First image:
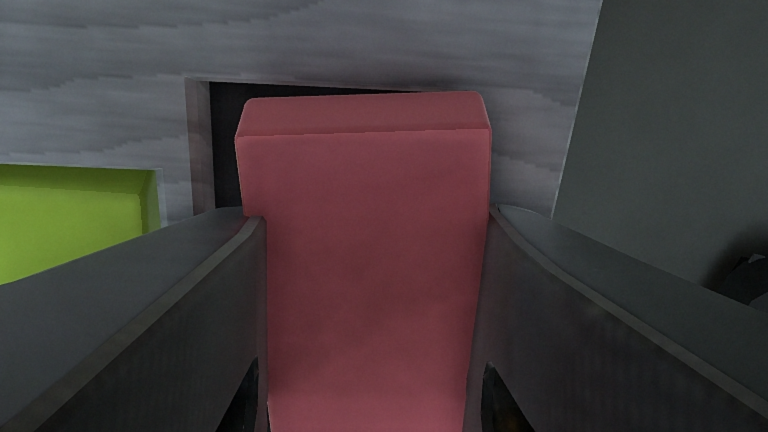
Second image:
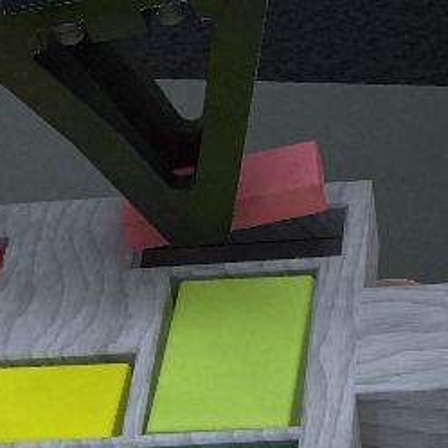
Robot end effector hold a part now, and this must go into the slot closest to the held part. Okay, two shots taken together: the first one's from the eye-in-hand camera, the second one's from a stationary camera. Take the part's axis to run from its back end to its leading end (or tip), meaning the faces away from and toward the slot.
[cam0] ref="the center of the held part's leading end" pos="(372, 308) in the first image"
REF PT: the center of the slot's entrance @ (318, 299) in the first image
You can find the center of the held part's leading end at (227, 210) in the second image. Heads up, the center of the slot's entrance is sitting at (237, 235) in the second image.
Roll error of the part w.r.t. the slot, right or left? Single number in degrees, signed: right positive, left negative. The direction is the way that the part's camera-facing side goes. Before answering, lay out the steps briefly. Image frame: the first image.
Across its leading end, its midline runs from (269, 312) to (475, 305)
Matched to the slot, that would run from (268, 304) to (474, 313)
So it's rolled about 6° left
So: -6
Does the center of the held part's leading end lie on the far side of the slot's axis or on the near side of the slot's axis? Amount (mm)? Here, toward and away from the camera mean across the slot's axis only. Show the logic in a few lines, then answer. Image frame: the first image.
The first image: leading end at (372, 308), slot at (318, 299)
The second image: leading end at (227, 210), slot at (237, 235)
Let g be the gap along the axis, d the offset away from the first image's camera, and s the offset to the right in the first image
s ≈ 5.1 mm
In the first image it looks 0.7 mm out along the axis: 0.67 g + 0.74 d - 0.03 s = 0.7
In the second image it looks 5.6 mm out along the axis: 0.87 g - 0.05 d + 0.49 s = 5.6
Solving: g = 3.5 mm, d = -2.0 mm
So: 2.0 mm to the near side
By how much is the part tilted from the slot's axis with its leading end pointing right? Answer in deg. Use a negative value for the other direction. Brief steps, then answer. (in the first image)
Leading end at (372, 308)
10 mm back along its center line: (373, 380)
If it were straight, that would be at (375, 390)
The difference has a component of 2.4 px left
At about 12.05 px/mm, that's 2.4 / 12.05 = 0.2 mm
Its back end leans asin(0.2 / 10) = 1° that way, so its leading end points right
So: 1
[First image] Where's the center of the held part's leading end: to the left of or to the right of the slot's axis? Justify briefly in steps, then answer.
Leading end at (372, 308), slot at (318, 299)
Gap along the axis ≈ 3.5 mm
Pushed straight in, it lands at (371, 283)
Its miss has a component of 52.8 px right
Scale that way ≈ 10.42 px/mm
Offset = 52.8 / 10.42 = 5.1 mm
So: Right
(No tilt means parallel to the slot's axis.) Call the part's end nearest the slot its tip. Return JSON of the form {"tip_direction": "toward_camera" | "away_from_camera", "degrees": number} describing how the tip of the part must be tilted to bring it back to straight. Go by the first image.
{"tip_direction": "toward_camera", "degrees": 6}
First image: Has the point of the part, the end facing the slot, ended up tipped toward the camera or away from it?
Away from it
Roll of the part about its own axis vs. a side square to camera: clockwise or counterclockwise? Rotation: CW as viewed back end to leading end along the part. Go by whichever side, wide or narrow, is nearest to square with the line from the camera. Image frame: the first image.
Counterclockwise
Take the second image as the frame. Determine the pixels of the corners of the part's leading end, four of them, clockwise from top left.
(130, 209), (323, 168), (327, 211), (130, 253)
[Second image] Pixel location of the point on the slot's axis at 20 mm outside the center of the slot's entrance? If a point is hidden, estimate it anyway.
(226, 154)
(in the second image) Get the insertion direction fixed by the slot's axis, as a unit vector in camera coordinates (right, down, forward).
[0.15, 0.86, 0.49]
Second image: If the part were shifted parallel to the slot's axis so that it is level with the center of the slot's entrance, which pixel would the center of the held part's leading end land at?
(229, 224)
